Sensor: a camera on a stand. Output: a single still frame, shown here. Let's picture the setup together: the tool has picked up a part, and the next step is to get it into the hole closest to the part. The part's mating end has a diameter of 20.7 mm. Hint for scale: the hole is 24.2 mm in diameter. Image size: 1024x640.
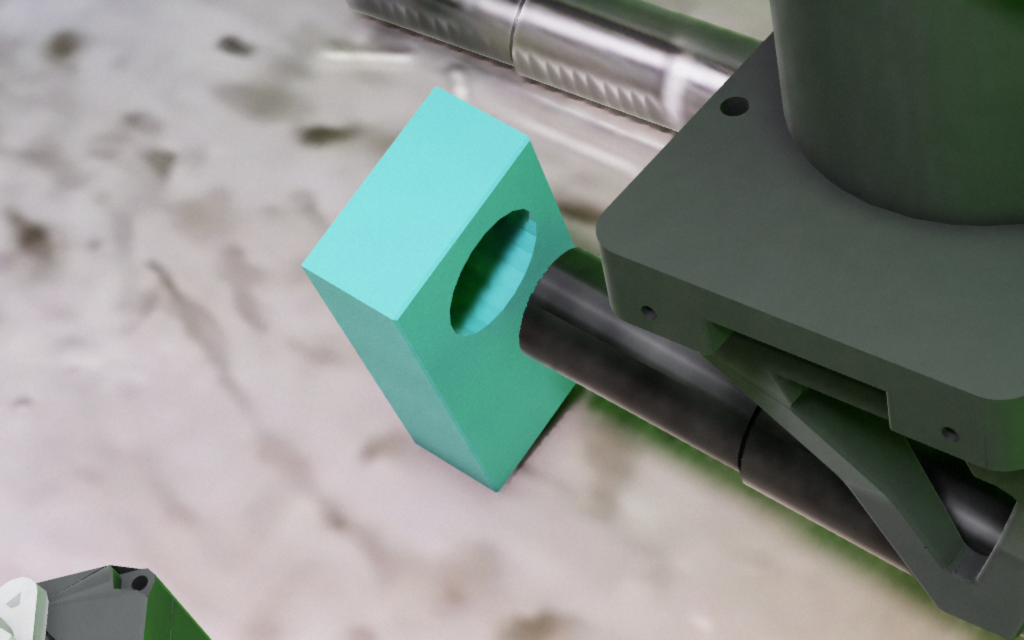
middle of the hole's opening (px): [493, 272]
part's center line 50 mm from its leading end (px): [798, 432]
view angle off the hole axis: 66°
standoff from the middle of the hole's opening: 9 mm
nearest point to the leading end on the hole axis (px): [535, 296]
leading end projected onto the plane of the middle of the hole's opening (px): [510, 276]
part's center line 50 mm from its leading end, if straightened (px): [794, 439]
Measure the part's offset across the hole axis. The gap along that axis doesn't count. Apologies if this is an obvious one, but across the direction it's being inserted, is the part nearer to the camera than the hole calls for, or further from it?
further
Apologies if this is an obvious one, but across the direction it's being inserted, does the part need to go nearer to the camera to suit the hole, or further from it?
nearer
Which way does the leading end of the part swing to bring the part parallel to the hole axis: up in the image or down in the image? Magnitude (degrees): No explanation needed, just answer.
up, 2°
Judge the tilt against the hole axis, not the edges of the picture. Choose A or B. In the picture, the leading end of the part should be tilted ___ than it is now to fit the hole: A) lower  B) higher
B
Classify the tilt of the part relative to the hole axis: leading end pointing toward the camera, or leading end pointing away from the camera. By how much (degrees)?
0°
